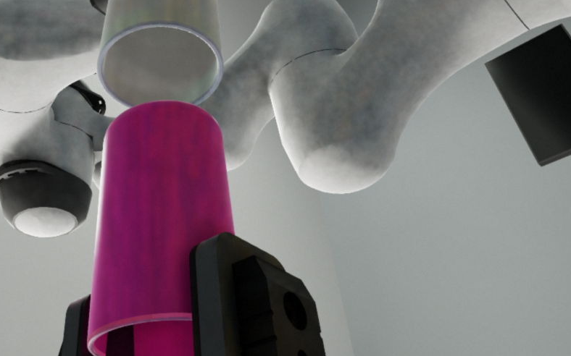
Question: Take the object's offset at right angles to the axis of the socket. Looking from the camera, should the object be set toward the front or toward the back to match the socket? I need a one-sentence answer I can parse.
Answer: It should be set toward the back.
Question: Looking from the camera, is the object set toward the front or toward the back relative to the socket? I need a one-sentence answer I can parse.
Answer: It is set toward the front.
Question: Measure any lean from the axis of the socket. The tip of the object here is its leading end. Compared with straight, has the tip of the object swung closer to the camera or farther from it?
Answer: closer
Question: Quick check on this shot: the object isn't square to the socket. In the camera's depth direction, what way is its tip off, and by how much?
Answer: Toward the camera, 5°
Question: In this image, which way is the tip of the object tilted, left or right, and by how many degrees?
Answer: Left, 3 degrees
